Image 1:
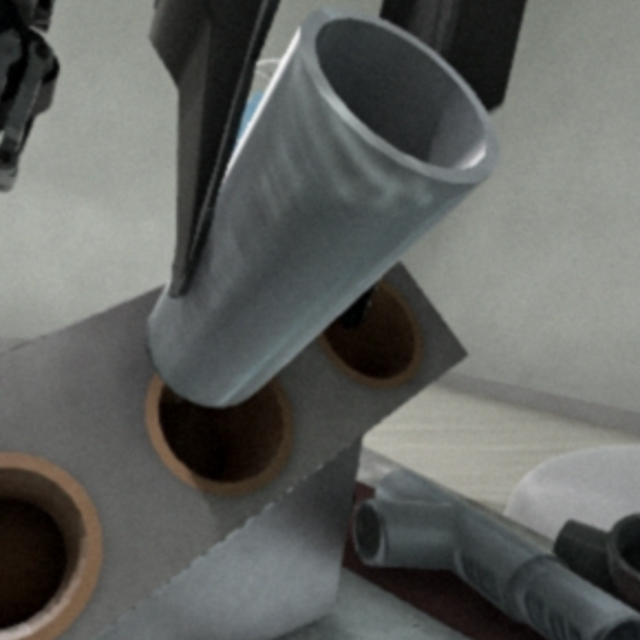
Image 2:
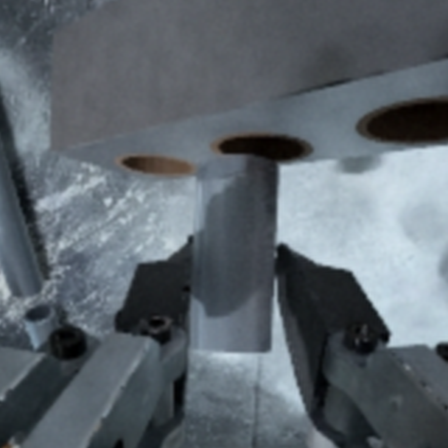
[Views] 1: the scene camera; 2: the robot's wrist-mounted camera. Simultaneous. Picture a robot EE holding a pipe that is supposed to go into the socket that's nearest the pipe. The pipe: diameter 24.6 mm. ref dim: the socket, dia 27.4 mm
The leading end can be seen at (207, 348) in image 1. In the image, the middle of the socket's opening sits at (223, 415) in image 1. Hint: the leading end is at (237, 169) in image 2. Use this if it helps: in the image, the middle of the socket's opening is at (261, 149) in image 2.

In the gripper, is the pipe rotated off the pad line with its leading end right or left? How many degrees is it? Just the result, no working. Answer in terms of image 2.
0 degrees
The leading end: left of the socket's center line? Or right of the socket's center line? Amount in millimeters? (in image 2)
left, 6.7 mm
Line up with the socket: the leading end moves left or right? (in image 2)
right
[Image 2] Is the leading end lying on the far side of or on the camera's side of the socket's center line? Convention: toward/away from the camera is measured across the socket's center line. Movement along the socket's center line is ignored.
camera's side
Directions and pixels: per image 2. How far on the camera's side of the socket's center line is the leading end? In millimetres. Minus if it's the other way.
10.0
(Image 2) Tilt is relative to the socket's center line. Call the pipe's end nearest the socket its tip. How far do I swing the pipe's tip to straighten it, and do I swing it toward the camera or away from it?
5°, toward the camera
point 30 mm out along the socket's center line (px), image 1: (299, 355)
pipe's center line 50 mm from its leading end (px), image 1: (383, 118)
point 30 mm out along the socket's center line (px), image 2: (254, 244)
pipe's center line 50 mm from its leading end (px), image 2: (230, 337)
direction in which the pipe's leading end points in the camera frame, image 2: [0.04, -1.00, 0.00]
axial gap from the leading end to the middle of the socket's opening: 8.9 mm
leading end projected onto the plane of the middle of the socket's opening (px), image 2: (239, 138)
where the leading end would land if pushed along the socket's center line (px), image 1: (192, 366)
